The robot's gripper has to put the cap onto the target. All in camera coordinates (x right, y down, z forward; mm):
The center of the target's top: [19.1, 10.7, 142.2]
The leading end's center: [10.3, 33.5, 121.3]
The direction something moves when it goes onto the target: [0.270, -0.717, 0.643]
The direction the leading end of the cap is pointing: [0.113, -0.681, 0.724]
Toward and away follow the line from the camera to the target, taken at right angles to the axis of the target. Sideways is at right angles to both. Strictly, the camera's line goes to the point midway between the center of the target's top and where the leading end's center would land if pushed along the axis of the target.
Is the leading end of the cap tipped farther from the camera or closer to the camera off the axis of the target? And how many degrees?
Farther, 5°

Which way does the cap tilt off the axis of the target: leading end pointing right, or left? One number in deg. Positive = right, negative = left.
-9

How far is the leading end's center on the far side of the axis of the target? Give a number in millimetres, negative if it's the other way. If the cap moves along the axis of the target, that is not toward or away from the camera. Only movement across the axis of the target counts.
0
